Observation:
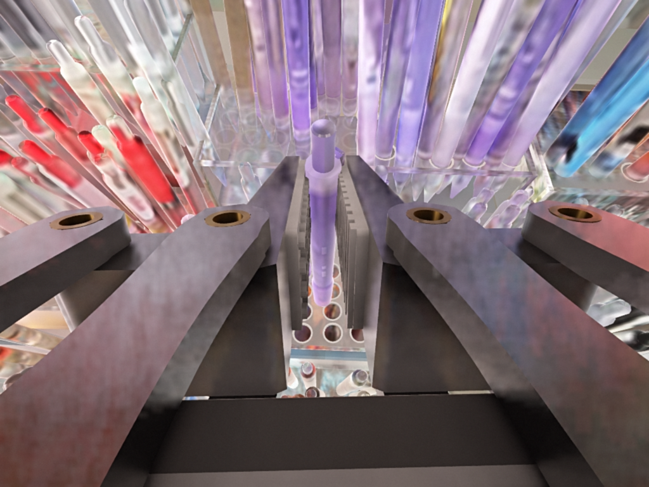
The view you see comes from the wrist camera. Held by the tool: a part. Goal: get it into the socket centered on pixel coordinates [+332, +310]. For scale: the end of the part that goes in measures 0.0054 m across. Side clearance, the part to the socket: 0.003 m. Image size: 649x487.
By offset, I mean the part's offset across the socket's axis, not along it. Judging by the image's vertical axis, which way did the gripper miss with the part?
Down

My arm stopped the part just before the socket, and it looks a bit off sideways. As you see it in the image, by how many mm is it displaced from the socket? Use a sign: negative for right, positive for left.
+6.9 mm

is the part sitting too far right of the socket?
no
